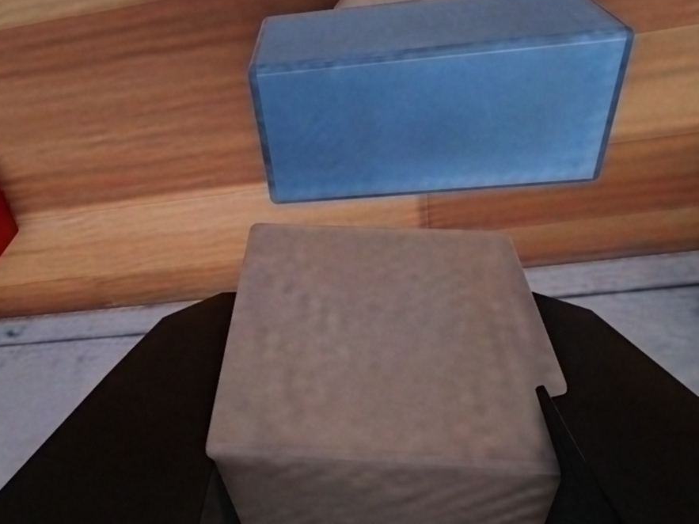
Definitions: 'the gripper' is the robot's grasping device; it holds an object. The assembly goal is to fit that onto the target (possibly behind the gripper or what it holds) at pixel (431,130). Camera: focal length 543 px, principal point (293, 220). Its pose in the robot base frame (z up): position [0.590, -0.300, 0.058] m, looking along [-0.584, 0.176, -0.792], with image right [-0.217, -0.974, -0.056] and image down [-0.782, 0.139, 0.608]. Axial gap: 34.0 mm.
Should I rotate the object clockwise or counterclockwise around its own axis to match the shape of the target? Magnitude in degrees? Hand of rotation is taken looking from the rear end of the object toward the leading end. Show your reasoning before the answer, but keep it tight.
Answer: Across its leading end, its midline runs from (256, 305) to (483, 315)
Matched to the target, that would run from (257, 314) to (485, 305)
So it's rolled about 7° clockwise
So: counterclockwise, 7 degrees

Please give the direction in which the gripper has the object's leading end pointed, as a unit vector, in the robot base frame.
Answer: [0.02, -0.02, -1.00]

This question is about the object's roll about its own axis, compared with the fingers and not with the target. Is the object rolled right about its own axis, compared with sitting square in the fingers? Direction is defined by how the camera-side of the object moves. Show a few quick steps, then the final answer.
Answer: Across its leading end, its midline runs from (256, 305) to (483, 315)
Square in the fingers, that would run from (257, 313) to (485, 306)
So it's rolled about 6° right
So: yes

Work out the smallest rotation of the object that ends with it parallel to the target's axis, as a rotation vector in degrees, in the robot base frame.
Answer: [1, 1, 0]

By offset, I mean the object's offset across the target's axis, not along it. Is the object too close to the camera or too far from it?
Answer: Too far

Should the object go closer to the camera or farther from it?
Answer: Closer

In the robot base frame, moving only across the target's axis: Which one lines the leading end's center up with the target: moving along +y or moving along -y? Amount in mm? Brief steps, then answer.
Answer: Move right ≈ 13.7 mm, along [0.04, -1.00, 0.00]
Move farther from the camera ≈ -5.5 mm, along [-1.00, -0.04, 0.00]
y: 13.7 × -1.0 + -5.5 × -0.04 = -13.5 mm
So: -y, 13.5 mm

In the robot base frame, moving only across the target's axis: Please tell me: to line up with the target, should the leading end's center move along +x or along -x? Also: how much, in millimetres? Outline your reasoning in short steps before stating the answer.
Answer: Move right ≈ 13.7 mm, along [0.04, -1.00, 0.00]
Move farther from the camera ≈ -5.5 mm, along [-1.00, -0.04, 0.00]
x: 13.7 × 0.04 + -5.5 × -1.0 = 6.0 mm
So: +x, 6.0 mm

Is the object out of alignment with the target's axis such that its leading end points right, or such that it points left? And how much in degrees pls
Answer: right, 1 degree

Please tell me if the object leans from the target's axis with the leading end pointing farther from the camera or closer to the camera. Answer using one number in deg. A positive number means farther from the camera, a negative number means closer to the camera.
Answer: -1

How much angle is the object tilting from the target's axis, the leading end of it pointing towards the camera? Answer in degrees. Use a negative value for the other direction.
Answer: 1
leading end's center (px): (368, 310)
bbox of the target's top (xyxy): [244, 28, 641, 208]
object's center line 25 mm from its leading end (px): (378, 504)
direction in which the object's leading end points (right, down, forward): [0.07, -0.62, 0.78]
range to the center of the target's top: 9.7 cm
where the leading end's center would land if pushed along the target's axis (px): (358, 172)
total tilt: 1 degree
